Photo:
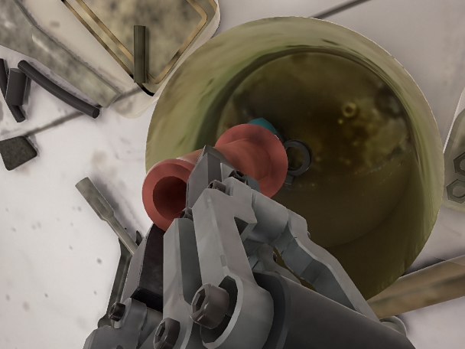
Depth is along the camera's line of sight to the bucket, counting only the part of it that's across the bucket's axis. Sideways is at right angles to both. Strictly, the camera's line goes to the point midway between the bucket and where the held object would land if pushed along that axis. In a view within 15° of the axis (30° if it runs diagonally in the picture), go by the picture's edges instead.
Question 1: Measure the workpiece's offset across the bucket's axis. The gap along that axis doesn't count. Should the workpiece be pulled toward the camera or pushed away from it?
pulled
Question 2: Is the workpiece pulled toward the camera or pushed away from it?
pushed
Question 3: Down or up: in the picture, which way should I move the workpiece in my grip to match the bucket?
down
